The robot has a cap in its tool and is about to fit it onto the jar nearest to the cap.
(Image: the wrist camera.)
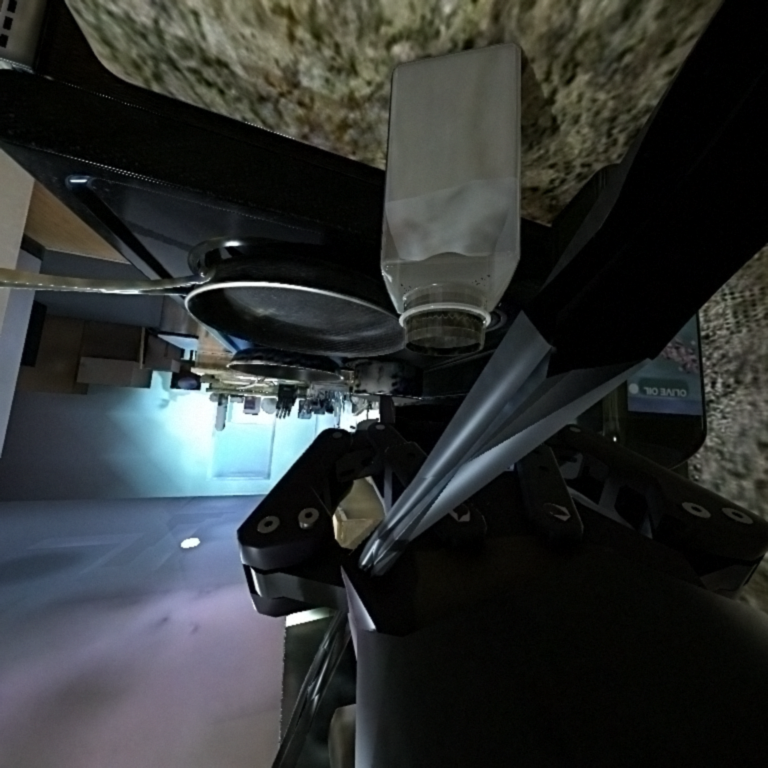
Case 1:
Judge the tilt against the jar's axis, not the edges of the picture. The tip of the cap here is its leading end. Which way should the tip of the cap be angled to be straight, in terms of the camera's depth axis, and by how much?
Away from the camera, 12°
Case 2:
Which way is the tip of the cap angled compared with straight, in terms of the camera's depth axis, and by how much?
Toward the camera, 12°
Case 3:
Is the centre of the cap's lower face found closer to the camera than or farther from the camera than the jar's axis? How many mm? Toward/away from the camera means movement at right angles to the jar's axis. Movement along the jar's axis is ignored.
Unclear from this view: probably between 18.0 mm closer and 7.0 mm closer. A closer look or another angle would help.
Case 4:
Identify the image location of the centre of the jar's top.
(442, 347)
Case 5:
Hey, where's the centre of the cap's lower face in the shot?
(438, 411)
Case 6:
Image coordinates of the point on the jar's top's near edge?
(443, 335)
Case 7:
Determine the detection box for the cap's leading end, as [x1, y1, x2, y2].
[389, 403, 491, 423]
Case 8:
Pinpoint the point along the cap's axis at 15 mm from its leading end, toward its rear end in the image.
(438, 438)
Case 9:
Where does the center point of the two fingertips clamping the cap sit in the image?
(432, 408)
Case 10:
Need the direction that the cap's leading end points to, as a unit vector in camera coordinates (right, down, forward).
[0.00, -1.00, -0.09]
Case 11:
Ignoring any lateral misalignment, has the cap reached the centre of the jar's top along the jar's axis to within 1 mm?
no
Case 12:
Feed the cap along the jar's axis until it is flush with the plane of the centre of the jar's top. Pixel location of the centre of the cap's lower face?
(441, 340)
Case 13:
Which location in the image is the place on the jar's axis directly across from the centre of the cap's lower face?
(440, 412)
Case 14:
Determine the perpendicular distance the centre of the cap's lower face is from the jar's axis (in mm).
15.2 mm
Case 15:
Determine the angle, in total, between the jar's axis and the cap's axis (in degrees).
12°
